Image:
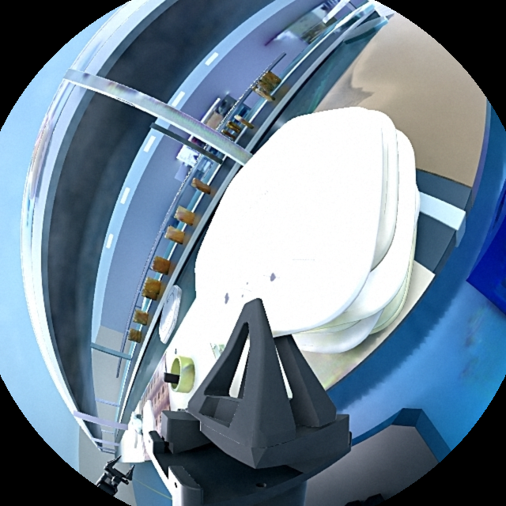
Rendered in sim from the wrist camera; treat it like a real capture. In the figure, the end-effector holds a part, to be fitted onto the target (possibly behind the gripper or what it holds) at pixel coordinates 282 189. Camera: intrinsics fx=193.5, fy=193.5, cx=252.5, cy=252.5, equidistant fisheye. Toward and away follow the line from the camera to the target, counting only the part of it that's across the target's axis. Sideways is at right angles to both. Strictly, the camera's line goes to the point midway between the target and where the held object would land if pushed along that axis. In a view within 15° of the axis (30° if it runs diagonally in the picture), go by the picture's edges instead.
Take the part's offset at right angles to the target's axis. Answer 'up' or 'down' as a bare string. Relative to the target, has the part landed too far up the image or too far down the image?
down
